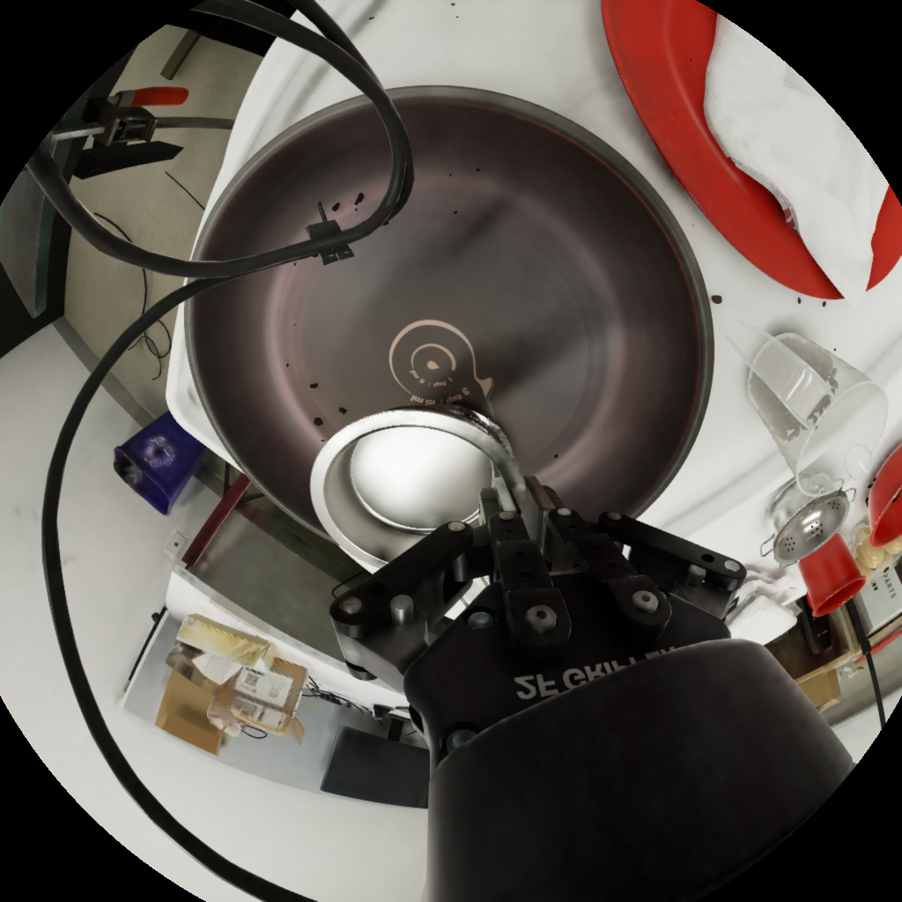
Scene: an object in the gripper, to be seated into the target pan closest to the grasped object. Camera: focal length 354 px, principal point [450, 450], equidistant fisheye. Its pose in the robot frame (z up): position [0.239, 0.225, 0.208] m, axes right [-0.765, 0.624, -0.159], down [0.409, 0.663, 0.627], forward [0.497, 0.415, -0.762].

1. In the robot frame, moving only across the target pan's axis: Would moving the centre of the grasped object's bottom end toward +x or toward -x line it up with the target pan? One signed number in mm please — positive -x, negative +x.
9
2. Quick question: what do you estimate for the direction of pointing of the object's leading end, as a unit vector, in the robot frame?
[0.18, 0.01, -0.98]
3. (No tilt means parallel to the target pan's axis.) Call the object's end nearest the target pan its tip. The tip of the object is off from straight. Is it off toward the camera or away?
away
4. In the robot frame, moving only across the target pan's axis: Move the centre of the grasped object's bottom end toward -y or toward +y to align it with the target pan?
-y
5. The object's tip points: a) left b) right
a
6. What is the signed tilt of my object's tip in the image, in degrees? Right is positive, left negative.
-5°
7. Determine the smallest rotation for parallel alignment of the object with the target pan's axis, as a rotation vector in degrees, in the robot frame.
[0, 10, 0]
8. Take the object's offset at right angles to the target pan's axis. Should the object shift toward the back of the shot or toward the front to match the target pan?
Toward the front
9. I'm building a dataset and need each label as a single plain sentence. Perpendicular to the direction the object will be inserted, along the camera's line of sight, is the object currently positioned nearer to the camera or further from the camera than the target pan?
It is positioned further from the camera.
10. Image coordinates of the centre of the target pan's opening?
[411, 414]
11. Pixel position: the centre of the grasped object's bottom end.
[421, 477]
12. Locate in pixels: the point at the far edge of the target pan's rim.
[366, 554]
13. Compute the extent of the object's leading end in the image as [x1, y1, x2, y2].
[343, 405, 500, 532]
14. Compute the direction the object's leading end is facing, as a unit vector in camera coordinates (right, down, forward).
[0.03, -0.54, 0.84]
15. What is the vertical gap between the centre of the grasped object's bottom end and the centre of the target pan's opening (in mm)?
20 mm
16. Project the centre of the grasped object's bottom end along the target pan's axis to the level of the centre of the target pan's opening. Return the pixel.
[428, 453]
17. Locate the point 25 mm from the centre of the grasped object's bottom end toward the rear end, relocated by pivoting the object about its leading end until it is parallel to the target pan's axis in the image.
[409, 513]
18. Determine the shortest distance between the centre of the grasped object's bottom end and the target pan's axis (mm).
26 mm
